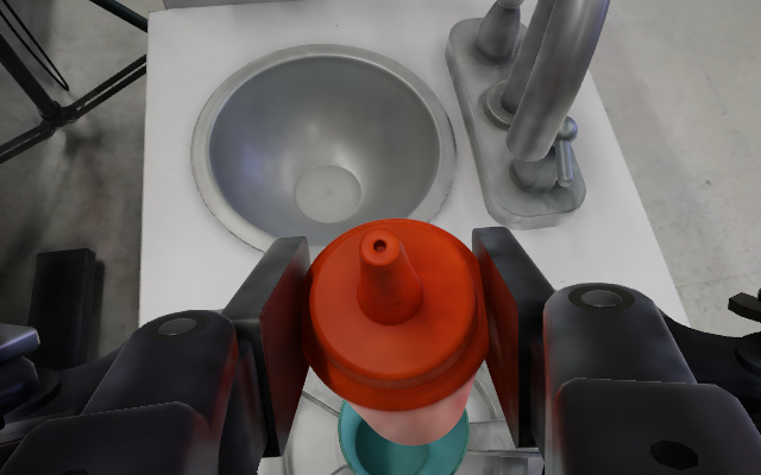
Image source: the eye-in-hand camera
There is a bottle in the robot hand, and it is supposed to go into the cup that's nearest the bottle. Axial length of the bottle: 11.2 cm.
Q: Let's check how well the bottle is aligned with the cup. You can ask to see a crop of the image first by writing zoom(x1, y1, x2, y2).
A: zoom(200, 45, 630, 475)
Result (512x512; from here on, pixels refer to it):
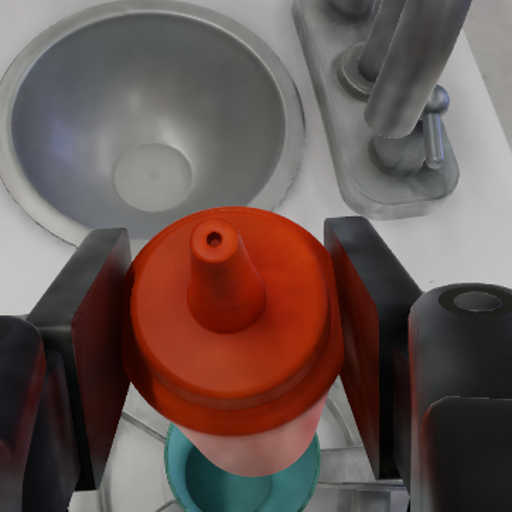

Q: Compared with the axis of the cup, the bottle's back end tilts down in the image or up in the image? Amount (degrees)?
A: 1° down

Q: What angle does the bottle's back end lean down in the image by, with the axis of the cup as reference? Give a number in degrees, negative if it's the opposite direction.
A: 1

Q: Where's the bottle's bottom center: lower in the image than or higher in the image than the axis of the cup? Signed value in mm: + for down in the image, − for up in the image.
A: -7.2

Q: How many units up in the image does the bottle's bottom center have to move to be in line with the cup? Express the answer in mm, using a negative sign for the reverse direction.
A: -7.2

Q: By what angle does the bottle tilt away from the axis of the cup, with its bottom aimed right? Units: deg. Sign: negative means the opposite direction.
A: 8

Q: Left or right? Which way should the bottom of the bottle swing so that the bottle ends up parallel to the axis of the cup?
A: left

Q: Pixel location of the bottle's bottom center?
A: [252, 406]

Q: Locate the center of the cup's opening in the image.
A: [242, 453]

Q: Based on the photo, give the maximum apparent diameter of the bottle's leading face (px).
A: 136

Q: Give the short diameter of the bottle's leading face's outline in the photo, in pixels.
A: 132

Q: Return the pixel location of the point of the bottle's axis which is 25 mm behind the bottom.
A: [248, 389]

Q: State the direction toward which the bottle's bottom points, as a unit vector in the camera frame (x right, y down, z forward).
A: [0.09, 0.41, 0.91]

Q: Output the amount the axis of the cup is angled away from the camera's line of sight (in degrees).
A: 9

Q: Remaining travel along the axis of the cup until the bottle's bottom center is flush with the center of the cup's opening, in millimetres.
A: Unclear from nearly end-on: roughly 21 to 44 mm. A side view would help.

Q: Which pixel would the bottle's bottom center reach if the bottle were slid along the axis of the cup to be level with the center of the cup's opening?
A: [239, 429]
